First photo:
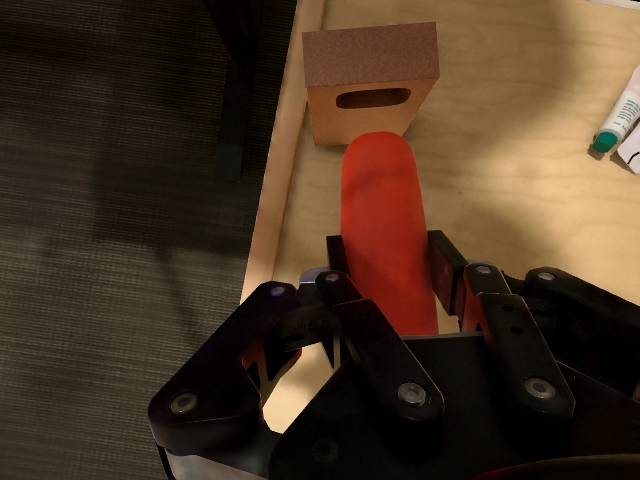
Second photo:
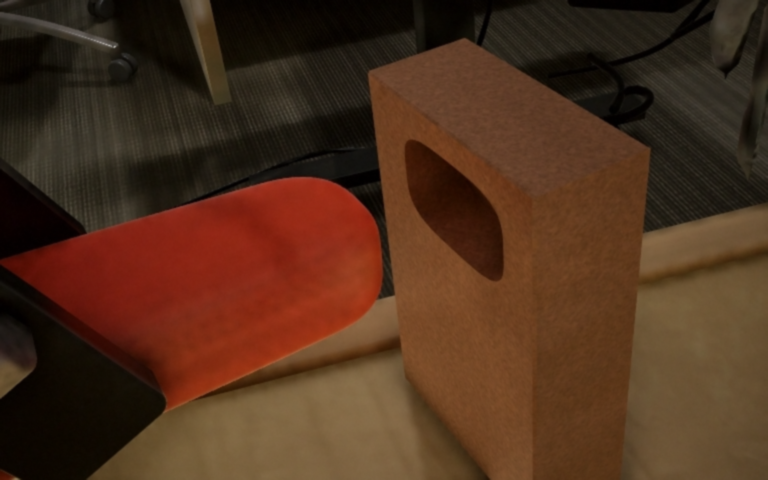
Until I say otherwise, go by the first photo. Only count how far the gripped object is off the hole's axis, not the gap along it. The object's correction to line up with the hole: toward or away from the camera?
Away
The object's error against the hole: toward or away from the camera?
Toward
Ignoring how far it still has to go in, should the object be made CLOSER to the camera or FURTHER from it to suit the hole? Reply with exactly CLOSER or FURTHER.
FURTHER
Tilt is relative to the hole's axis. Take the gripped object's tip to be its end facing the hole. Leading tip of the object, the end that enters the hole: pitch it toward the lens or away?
Toward the lens
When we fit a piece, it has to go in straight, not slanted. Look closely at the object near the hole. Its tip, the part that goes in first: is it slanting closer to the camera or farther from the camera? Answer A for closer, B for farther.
B
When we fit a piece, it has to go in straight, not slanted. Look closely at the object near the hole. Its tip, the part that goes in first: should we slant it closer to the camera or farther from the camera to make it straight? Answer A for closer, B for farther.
A
